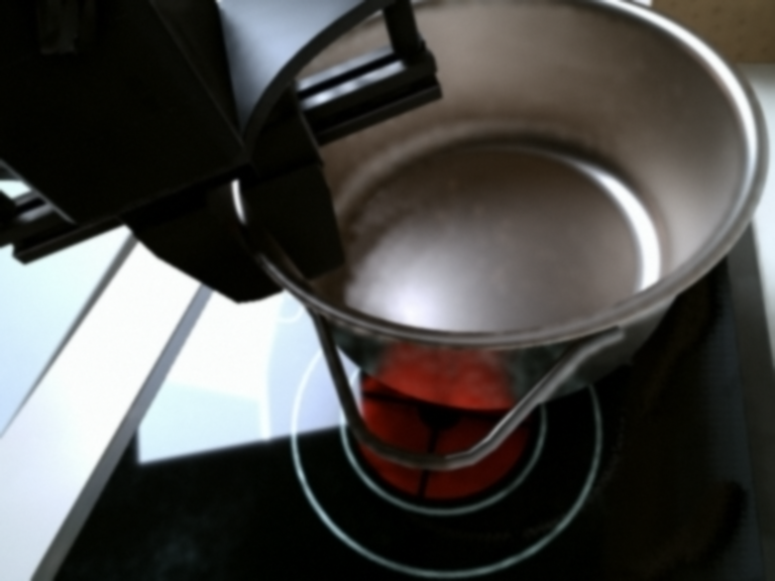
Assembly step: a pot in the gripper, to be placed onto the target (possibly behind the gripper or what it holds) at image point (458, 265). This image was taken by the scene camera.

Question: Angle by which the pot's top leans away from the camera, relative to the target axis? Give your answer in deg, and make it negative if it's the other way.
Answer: -4

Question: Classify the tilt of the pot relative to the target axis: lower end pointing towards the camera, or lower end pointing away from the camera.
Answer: away

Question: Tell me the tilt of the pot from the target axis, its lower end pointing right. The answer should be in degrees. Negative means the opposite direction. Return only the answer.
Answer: 1

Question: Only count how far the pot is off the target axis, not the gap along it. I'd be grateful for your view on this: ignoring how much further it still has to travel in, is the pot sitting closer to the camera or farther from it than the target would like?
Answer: closer

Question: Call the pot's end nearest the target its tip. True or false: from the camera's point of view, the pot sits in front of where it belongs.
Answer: True

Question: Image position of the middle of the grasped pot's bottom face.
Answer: (481,253)

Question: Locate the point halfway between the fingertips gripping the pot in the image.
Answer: (294,262)

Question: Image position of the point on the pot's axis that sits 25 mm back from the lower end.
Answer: (479,199)

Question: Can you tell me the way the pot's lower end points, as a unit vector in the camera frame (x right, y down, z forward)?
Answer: [0.16, 0.55, 0.82]

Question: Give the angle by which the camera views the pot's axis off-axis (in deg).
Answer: 38

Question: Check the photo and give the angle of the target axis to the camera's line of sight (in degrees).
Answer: 40

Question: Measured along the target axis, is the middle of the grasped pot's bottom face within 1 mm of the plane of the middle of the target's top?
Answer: no

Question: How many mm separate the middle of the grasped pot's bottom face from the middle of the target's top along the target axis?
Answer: 21 mm

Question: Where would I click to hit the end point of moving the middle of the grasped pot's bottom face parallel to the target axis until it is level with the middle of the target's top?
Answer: (481,293)
